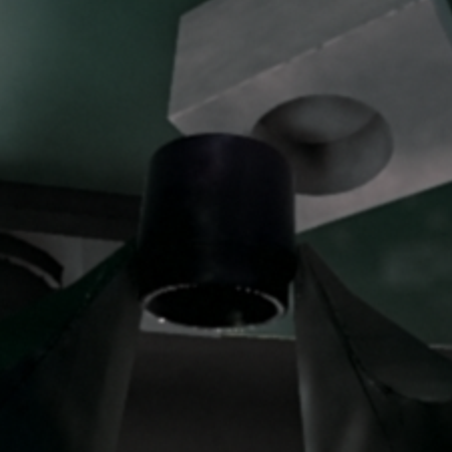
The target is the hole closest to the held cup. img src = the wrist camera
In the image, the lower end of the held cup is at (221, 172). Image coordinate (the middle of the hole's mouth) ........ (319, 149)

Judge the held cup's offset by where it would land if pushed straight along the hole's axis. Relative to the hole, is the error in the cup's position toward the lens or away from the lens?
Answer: Toward the lens
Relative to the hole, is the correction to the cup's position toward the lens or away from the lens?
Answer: Away from the lens
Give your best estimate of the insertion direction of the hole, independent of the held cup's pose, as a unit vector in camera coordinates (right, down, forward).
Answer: [0.02, -0.77, 0.64]
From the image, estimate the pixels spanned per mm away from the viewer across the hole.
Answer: 2.5
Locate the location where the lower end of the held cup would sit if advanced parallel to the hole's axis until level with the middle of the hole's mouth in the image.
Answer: (222, 137)
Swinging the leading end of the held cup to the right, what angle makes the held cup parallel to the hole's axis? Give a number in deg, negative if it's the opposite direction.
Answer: -1
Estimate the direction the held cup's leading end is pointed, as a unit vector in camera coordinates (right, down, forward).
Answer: [0.03, -0.87, 0.50]
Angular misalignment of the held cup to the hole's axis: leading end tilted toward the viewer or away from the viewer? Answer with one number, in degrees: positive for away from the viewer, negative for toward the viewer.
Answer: -10
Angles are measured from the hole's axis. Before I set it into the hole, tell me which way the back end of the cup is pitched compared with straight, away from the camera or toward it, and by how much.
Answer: Away from the camera by 10°
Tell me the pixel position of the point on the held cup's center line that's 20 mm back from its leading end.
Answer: (218, 244)
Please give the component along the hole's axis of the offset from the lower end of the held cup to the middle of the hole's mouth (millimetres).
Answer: 12.5
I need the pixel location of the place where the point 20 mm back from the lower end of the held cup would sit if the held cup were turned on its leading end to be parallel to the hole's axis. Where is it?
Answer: (218, 237)
